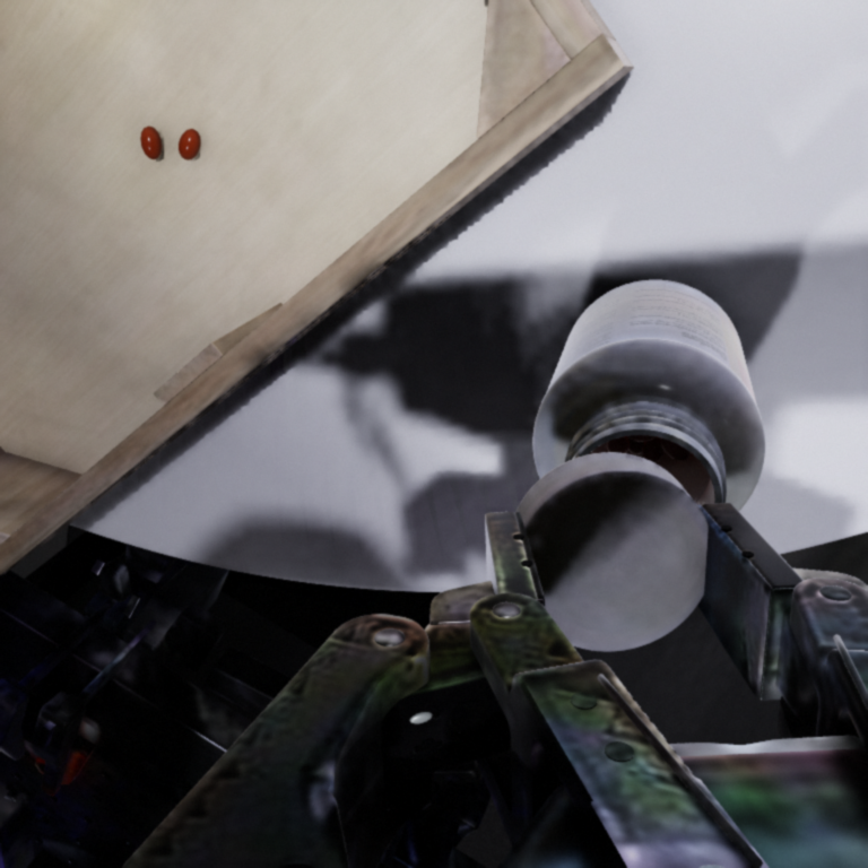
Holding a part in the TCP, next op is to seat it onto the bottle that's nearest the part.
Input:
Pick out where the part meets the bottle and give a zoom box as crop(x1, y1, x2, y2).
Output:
crop(370, 290, 790, 710)
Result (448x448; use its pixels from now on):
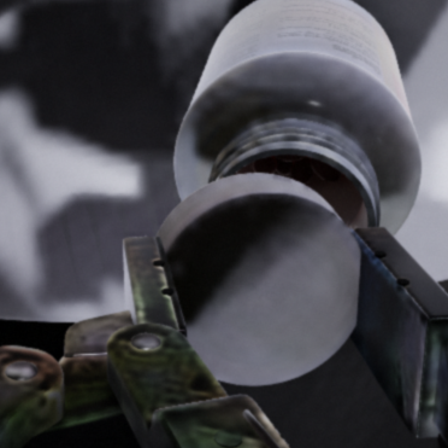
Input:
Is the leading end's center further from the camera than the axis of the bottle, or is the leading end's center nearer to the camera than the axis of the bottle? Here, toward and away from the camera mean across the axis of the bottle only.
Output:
Further
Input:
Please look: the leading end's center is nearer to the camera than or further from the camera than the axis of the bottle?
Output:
Further
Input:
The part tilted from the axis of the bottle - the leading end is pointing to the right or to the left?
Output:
Left
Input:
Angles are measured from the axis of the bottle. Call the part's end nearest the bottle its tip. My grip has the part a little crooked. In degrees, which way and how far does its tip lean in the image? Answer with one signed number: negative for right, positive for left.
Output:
16°
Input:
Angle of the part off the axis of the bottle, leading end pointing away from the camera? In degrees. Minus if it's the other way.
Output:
+8
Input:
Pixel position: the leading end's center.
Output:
(248, 269)
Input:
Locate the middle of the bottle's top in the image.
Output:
(289, 223)
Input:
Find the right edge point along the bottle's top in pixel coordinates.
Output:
(377, 234)
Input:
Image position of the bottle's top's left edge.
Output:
(204, 213)
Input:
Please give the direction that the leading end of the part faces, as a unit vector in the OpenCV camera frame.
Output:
[-0.02, -0.29, 0.96]
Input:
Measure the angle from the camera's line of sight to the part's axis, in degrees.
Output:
28°
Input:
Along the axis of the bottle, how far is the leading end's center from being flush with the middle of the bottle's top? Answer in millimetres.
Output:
13.3 mm
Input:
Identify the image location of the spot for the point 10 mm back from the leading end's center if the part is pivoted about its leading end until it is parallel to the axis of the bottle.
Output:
(244, 296)
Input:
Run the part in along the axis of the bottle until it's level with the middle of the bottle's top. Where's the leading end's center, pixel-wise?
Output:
(253, 236)
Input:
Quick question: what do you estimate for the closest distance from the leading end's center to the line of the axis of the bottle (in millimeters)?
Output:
8.0 mm
